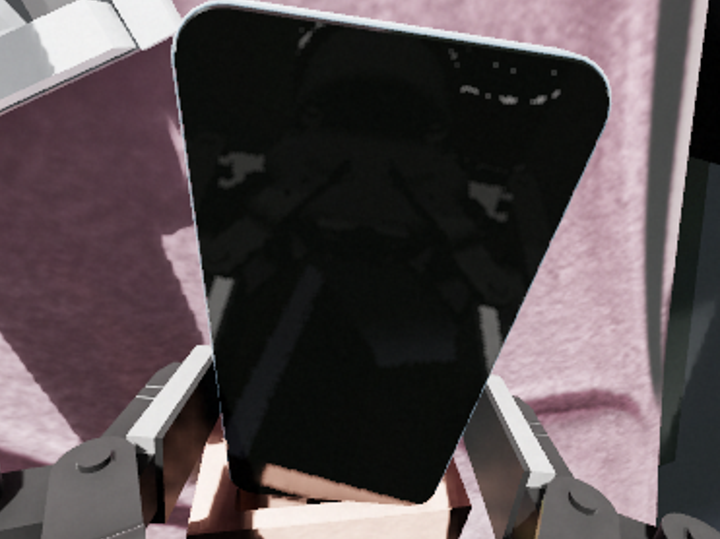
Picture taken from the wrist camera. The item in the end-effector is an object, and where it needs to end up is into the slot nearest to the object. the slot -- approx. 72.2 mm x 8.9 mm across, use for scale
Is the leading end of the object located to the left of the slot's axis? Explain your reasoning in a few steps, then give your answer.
Leading end at (331, 489), slot at (338, 489)
Gap along the axis ≈ 0.5 mm
Pushed straight in, it lands at (331, 490)
Its miss has a component of 6.4 px to the left
Scale that way ≈ 2.73 px/mm
Offset = 6.4 / 2.73 = 2.3 mm
=> Yes
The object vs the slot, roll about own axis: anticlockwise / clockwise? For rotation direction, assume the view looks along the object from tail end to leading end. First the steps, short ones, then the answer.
Across its leading end, its midline runs from (246, 482) to (414, 496)
Matched to the slot, that would run from (244, 497) to (412, 481)
So it's rolled about 10° clockwise
=> Clockwise
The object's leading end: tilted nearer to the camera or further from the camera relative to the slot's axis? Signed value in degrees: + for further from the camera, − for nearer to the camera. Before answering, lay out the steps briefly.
If it were straight, the object would be seen about 32° from end-on
It's seen about 25° from end-on
Its tail end leans 32 - 25 = 7° nearer to the camera, so its leading end points further from the camera
=> 7
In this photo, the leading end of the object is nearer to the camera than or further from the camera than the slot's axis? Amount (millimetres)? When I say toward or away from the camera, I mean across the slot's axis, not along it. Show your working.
Leading end at (331, 489), slot at (338, 489)
Gap along the axis ≈ 0.5 mm
Pushed straight in, it lands at (331, 490)
Its miss has a component of 1.4 px nearer to the camera
Scale that way ≈ 2.68 px/mm
Offset = 1.4 / 2.68 = 0.5 mm
=> 0.5 mm nearer
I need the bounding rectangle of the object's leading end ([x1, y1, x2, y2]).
[243, 470, 415, 508]
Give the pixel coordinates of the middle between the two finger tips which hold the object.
(348, 386)
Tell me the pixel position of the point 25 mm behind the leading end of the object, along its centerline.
(338, 452)
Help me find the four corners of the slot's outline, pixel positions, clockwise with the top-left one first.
(236, 486), (427, 471), (434, 492), (233, 512)
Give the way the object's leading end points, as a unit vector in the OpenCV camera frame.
[-0.14, 0.81, 0.56]
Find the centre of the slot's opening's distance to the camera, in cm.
16.8 cm
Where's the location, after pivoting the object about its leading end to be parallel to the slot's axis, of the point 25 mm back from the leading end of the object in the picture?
(338, 444)
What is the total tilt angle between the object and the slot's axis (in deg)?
7
